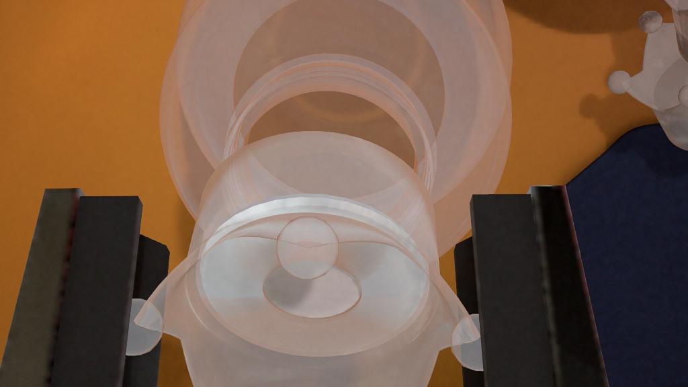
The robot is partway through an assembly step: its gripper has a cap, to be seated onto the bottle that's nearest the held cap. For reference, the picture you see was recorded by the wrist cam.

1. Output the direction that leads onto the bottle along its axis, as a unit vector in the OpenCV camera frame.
[0.03, -0.35, 0.94]
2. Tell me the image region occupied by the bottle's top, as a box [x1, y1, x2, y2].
[221, 79, 430, 277]
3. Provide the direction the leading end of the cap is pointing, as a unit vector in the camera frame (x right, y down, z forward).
[0.03, -0.67, 0.74]
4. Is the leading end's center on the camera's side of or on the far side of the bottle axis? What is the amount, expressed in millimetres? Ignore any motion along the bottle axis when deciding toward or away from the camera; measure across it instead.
4 mm to the far side
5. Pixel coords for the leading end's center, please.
x=317, y=223
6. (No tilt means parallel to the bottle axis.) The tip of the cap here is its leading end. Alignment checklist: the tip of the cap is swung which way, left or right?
left
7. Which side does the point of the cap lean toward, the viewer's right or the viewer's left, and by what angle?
The viewer's left, 3°
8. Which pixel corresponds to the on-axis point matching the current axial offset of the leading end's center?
x=322, y=202
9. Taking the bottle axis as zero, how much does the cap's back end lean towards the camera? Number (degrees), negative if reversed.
-22
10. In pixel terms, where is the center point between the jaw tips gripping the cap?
x=308, y=214
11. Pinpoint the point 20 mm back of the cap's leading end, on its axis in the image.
x=310, y=318
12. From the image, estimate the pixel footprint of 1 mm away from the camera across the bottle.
5.4
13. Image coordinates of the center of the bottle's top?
x=325, y=183
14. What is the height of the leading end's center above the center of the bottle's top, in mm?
9
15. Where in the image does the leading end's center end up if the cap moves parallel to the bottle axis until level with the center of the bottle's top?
x=320, y=203
